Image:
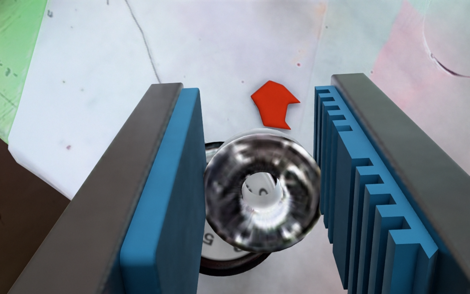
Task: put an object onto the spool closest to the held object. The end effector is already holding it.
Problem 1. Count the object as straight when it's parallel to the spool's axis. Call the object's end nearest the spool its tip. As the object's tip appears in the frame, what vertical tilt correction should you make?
Tip tilted down
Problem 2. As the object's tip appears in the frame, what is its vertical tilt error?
Tip tilted up
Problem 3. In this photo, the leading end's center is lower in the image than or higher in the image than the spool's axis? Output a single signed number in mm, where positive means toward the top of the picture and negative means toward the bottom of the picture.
4.8
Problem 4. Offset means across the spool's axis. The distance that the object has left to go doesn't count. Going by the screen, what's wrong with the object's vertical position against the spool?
It's high
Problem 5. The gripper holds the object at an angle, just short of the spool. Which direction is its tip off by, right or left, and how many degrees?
Right, 6 degrees
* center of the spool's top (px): (222, 206)
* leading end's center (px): (260, 180)
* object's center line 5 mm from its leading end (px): (261, 187)
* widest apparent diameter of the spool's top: 123 px
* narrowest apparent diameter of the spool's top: 121 px
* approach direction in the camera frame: [-0.07, 0.15, 0.99]
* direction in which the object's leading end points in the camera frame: [0.03, -0.20, 0.98]
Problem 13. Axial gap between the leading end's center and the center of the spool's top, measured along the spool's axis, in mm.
Can't tell exactly from nearly end-on: roughly 25 to 38 mm. A look from the side would help.
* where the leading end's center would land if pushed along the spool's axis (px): (246, 188)
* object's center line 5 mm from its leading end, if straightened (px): (264, 178)
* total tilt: 21 deg
